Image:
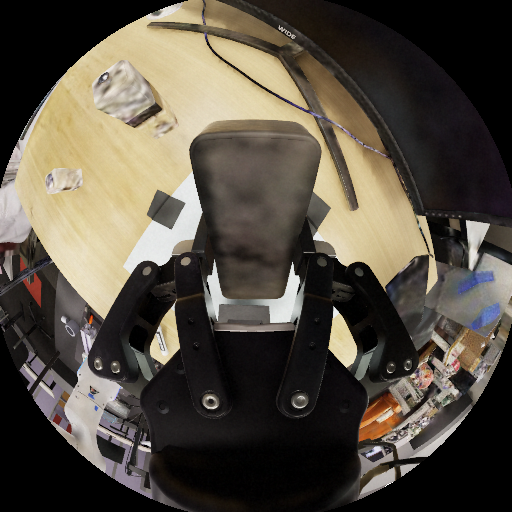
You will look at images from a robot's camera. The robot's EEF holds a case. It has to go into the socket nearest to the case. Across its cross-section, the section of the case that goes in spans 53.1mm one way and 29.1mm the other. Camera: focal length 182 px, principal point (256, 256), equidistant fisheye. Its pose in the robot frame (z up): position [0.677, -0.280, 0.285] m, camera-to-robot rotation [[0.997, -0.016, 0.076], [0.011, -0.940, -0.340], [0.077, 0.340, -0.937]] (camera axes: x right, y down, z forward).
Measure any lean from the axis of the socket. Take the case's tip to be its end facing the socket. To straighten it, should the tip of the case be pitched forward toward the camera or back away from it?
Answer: The tip should be pitched forward toward the camera.
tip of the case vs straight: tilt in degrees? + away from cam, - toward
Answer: +2°
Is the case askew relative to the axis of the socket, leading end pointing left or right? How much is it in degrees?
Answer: 5 degrees right
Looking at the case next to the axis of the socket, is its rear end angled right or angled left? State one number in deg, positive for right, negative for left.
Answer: -5
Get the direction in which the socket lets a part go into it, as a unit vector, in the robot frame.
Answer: [-0.06, -0.86, -0.50]
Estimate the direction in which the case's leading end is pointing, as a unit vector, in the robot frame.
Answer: [0.03, -0.86, -0.51]
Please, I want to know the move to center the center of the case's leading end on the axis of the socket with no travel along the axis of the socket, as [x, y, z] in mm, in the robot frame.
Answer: [0.7, 0.4, -0.8]
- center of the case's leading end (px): (252, 285)
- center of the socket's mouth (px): (245, 329)
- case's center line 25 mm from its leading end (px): (253, 269)
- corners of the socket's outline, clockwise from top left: (227, 319), (262, 320), (263, 338), (226, 337)
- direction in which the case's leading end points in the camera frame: [-0.02, 0.64, 0.77]
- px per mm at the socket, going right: 0.7
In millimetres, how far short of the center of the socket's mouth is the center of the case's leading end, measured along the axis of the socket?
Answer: Unclear at this size: about 113 to 142 mm. A closer look would help.
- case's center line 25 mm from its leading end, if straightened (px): (256, 269)
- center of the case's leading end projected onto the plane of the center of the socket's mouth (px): (244, 329)
